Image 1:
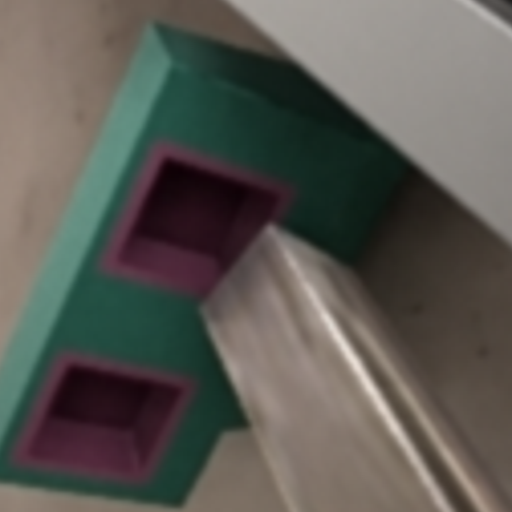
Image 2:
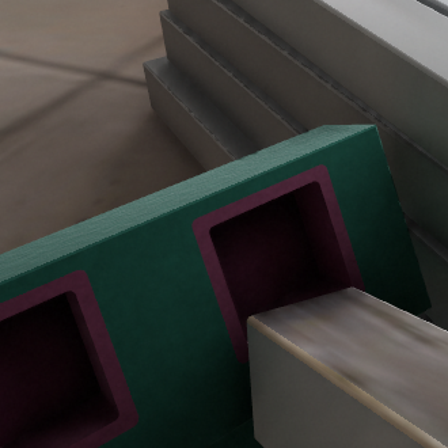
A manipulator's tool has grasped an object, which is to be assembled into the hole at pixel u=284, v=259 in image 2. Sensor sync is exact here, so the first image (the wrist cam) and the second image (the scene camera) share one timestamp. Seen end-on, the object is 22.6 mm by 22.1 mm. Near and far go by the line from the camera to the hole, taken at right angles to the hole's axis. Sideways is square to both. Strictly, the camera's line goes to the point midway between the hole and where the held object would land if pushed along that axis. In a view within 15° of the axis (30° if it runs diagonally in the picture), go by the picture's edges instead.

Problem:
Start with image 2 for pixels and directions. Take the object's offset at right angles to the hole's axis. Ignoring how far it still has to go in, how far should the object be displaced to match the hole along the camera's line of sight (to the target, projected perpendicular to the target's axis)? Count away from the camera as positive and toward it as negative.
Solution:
-10 mm
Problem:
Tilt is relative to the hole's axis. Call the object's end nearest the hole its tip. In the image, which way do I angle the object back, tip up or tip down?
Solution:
Tip down
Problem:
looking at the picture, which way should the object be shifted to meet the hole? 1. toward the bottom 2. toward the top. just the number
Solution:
2
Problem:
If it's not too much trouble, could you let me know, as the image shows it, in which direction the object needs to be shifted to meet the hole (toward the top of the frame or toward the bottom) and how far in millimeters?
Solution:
Toward the top of the frame, 15 mm
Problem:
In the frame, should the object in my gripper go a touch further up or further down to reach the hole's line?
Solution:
up
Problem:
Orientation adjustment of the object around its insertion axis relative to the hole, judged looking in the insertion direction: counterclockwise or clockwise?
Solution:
counterclockwise
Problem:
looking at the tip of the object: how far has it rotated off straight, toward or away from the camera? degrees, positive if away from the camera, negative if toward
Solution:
-2.5°
